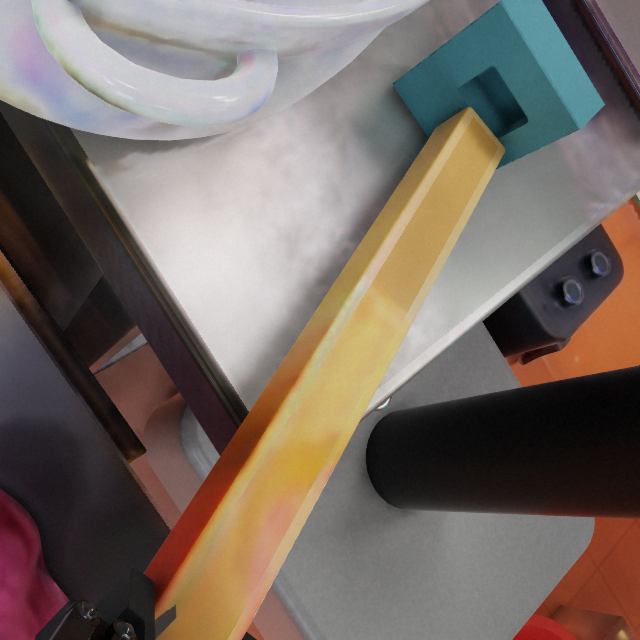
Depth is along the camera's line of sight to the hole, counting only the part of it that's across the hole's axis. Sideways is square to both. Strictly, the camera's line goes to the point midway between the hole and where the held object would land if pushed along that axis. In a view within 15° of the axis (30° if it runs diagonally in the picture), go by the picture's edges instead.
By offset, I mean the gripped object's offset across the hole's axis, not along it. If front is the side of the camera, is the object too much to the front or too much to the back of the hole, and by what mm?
Too much to the back, 16.9 mm.
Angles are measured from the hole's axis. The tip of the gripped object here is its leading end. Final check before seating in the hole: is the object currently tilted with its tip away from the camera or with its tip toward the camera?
It is tilted with its tip 6° away from the camera.
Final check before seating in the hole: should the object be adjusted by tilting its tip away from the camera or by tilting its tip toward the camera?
It should be adjusted by tilting its tip 6° toward the camera.
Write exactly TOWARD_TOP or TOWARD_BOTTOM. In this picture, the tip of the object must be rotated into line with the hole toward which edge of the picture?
TOWARD_BOTTOM
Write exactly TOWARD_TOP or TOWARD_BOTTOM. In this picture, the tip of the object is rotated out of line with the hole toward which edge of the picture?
TOWARD_TOP
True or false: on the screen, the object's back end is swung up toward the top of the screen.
False
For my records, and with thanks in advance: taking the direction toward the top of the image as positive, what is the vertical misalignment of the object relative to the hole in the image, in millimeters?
-4.3 mm
